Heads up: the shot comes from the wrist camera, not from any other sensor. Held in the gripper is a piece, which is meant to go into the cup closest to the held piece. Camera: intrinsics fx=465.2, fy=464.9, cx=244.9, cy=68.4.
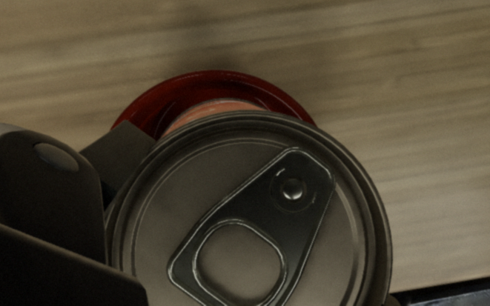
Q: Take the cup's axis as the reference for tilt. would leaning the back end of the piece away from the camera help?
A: yes

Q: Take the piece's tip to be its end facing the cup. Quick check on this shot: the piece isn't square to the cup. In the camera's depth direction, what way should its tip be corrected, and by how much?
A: Toward the camera, 4°

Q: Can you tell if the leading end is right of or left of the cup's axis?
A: right

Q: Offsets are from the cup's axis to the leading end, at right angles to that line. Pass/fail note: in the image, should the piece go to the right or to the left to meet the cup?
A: To the left

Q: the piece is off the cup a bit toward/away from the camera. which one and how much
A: toward, 10 mm

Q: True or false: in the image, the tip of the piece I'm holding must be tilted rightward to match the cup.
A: True

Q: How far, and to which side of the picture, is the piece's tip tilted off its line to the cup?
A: 3° to the left
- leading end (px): (226, 171)
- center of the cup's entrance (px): (215, 191)
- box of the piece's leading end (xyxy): [151, 97, 299, 246]
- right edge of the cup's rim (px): (324, 195)
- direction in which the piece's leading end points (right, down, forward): [-0.09, 0.03, 1.00]
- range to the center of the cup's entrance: 18.3 cm
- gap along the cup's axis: 8 mm
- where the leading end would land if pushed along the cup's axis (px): (226, 166)
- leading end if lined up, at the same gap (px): (214, 198)
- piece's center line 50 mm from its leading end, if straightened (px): (226, 222)
